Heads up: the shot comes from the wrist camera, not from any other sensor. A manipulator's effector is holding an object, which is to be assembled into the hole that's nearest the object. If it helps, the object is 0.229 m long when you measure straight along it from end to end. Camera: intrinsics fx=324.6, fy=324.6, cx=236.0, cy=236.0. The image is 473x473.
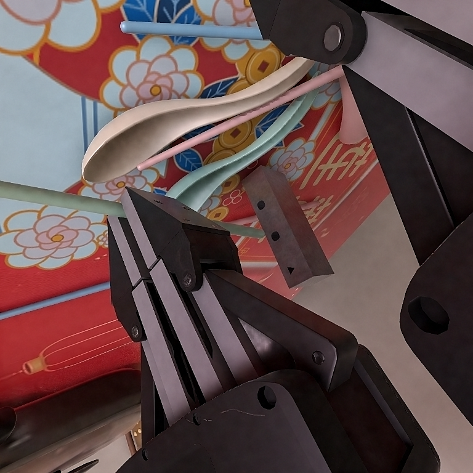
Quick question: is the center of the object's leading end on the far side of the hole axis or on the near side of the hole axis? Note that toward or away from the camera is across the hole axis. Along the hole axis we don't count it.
near side
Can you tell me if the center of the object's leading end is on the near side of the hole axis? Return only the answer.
yes
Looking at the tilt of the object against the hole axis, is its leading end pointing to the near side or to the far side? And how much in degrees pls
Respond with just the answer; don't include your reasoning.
far side, 1°
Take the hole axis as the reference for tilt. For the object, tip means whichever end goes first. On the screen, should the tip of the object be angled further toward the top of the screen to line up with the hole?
Yes
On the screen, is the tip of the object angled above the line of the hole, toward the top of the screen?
No
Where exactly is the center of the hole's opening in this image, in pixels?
(275, 236)
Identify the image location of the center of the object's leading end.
(262, 234)
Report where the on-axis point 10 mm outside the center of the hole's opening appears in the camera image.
(267, 235)
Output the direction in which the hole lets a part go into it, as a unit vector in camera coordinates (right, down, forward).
[0.63, 0.04, 0.78]
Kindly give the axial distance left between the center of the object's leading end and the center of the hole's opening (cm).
2.11 cm
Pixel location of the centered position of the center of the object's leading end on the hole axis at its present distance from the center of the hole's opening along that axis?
(258, 234)
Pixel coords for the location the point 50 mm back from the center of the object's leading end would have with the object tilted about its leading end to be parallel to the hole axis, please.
(211, 230)
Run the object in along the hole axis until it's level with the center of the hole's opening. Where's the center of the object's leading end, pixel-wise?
(278, 235)
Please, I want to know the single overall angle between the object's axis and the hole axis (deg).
3°
